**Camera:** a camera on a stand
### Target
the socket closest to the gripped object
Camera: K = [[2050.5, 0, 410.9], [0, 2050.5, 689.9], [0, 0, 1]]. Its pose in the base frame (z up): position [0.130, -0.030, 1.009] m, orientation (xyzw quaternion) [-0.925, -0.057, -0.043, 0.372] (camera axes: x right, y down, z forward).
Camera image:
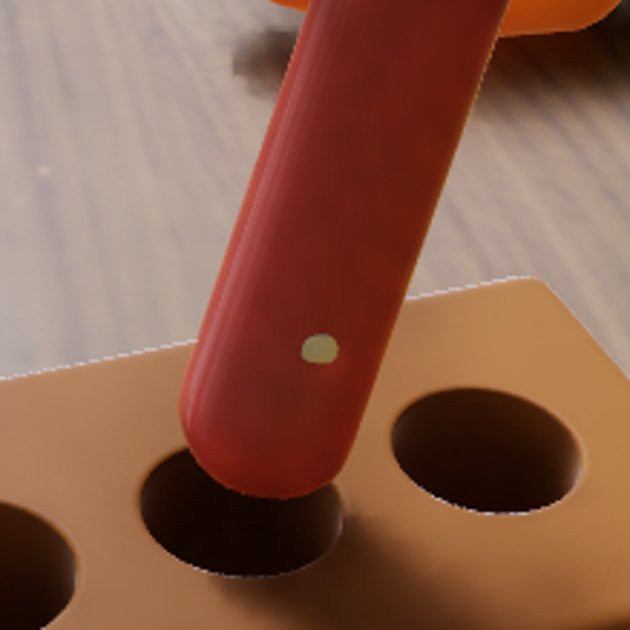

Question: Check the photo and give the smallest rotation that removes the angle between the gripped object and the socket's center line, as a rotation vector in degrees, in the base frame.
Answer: [8, -13, 0]

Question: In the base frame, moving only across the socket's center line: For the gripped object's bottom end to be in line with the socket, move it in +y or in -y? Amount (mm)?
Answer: 0 mm

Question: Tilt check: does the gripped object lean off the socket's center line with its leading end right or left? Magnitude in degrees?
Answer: left, 13°

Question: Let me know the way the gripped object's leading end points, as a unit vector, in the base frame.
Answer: [-0.22, -0.13, -0.97]

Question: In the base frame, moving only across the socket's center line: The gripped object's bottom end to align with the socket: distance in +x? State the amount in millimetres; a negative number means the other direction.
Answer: 0

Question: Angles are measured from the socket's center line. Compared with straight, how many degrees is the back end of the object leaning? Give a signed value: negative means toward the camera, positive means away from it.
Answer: +7°

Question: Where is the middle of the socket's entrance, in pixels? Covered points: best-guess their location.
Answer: x=242, y=506

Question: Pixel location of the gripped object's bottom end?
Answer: x=247, y=472

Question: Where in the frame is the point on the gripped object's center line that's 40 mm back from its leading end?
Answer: x=388, y=103

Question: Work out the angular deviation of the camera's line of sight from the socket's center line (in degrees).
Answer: 48°

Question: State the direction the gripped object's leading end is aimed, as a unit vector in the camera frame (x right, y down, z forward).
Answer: [-0.35, 0.72, 0.60]

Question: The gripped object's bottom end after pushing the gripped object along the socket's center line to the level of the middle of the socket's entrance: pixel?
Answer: x=244, y=509

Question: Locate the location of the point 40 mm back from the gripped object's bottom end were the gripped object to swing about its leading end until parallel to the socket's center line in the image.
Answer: x=279, y=105
